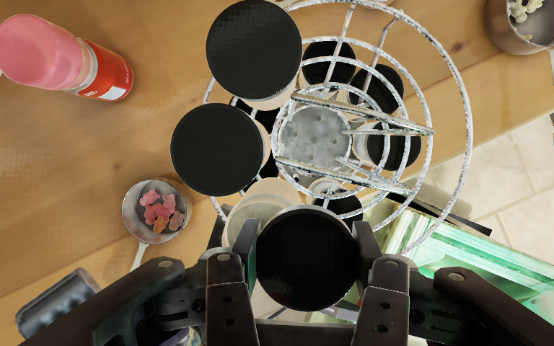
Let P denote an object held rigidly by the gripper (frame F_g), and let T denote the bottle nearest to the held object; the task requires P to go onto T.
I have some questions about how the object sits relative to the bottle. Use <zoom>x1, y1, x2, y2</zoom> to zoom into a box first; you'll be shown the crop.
<zoom>130, 96, 380, 346</zoom>
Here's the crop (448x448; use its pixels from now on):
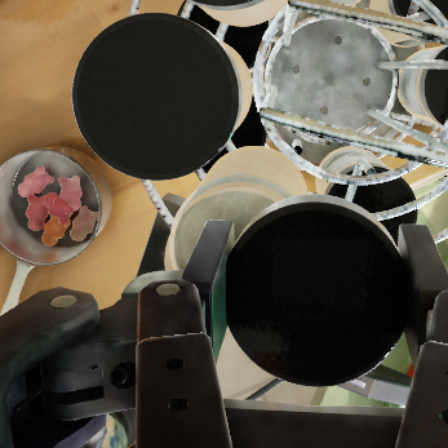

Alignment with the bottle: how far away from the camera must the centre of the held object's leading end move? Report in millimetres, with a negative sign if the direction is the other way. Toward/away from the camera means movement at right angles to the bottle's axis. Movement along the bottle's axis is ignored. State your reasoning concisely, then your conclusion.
Leading end at (315, 281), bottle at (241, 249)
Gap along the axis ≈ 23.3 mm
Pushed straight on, it lands at (311, 254)
Its miss has a component of 1.4 px farther from the camera
Scale that way ≈ 3.32 px/mm
Offset = 1.4 / 3.32 = 0.4 mm
Answer: -0.4

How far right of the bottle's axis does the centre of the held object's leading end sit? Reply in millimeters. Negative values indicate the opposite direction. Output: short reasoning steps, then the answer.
Leading end at (315, 281), bottle at (241, 249)
Gap along the axis ≈ 23.3 mm
Pushed straight on, it lands at (311, 254)
Its miss has a component of 70.4 px right
Scale that way ≈ 3.41 px/mm
Offset = 70.4 / 3.41 = 20.6 mm
Answer: 20.6
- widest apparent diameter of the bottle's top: 128 px
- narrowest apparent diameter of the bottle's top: 122 px
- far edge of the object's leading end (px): (310, 366)
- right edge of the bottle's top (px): (305, 252)
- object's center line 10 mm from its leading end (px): (314, 293)
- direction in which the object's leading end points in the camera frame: [0.10, -0.07, 0.99]
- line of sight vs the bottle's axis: 17 deg
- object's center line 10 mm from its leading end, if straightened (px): (317, 295)
